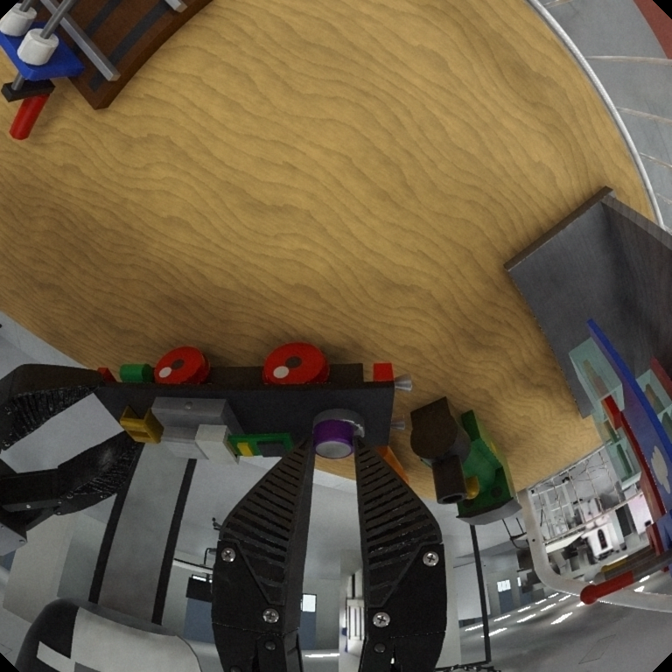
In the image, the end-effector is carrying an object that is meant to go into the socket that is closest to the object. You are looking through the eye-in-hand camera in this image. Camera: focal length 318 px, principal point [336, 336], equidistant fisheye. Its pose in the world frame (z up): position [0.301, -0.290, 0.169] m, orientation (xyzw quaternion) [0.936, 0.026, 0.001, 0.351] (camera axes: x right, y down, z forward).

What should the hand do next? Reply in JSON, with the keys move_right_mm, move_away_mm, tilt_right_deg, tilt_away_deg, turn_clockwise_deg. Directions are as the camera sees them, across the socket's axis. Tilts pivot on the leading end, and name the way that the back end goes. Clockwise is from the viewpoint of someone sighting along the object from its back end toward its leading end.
{"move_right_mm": 2.0, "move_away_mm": 3.4, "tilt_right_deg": 0, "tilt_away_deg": 0, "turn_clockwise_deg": 0}

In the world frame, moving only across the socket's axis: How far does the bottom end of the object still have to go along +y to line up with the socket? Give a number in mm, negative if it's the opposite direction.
-3

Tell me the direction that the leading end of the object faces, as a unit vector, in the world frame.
[0.01, -0.01, -1.00]

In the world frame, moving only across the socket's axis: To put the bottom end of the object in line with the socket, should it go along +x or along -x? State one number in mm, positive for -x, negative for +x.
-2

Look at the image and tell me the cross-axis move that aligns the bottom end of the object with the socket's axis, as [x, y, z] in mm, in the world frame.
[2.2, -3.3, 0.0]

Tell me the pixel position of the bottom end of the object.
[334, 430]

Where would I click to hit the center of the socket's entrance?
[338, 433]

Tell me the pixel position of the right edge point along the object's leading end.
[354, 430]

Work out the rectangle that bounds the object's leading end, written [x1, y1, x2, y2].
[313, 418, 354, 440]

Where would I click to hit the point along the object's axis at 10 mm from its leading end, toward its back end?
[333, 450]

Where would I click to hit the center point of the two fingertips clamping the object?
[333, 440]

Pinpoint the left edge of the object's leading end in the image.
[313, 429]

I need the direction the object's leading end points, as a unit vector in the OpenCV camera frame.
[0.02, -0.65, 0.76]

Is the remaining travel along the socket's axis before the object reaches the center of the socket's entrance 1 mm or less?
yes

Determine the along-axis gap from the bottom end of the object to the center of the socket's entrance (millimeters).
0 mm

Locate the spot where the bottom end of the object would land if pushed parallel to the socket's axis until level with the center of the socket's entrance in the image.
[334, 429]

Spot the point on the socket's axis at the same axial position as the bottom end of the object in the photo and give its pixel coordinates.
[338, 434]

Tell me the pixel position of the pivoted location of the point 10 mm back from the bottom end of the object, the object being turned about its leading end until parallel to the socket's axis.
[333, 450]
